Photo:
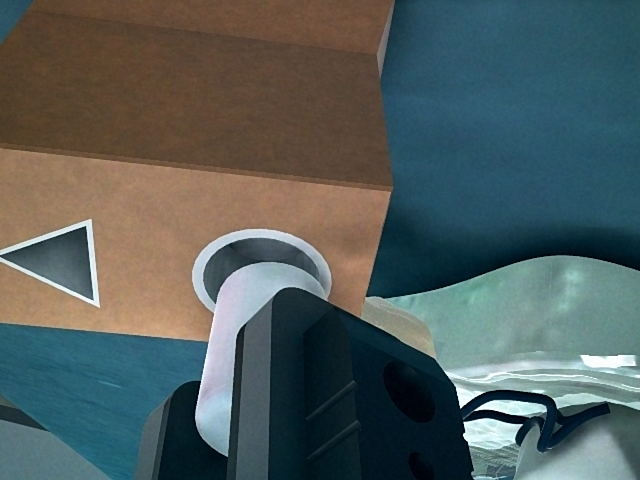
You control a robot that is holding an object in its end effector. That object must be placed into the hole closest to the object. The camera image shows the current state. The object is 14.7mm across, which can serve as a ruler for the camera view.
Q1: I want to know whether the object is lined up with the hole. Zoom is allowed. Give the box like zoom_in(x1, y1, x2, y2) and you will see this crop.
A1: zoom_in(200, 190, 440, 430)
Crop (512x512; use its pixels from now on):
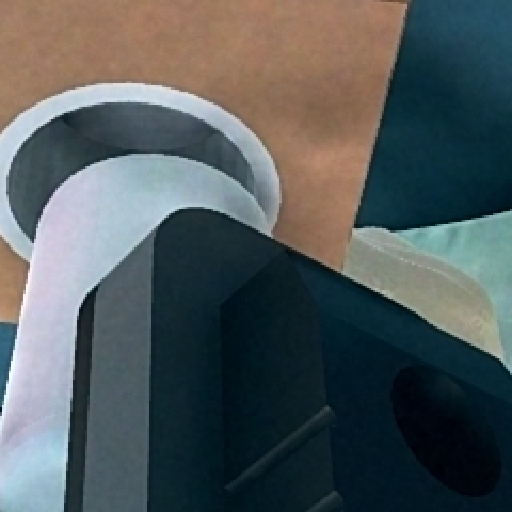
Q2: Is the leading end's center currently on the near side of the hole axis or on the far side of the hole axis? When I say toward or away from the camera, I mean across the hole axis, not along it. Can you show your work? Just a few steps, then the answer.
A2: Leading end at (156,230), hole at (132,196)
Gap along the axis ≈ 0.7 mm
Pushed straight in, it lands at (157,223)
Its miss has a component of 24.8 px to the far side
Scale that way ≈ 11.25 px/mm
Offset = 24.8 / 11.25 = 2.2 mm
Final answer: Far side
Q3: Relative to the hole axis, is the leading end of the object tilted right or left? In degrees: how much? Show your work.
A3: Leading end at (156,230)
10 mm back along its center line: (143,352)
If it were straight, that would be at (148,353)
The difference has a component of 4.4 px left
At about 17.2 px/mm, that's 4.4 / 17.2 = 0.3 mm
Its rear end leans asin(0.3 / 10) = 2° that way, so its leading end points right
Final answer: 2° right
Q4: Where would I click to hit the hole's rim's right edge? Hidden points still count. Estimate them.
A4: (257,206)
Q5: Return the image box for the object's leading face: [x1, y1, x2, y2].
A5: [39, 143, 273, 309]
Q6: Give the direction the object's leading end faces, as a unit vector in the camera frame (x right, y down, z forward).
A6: [0.03, -0.65, 0.76]
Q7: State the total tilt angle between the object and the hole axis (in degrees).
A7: 2
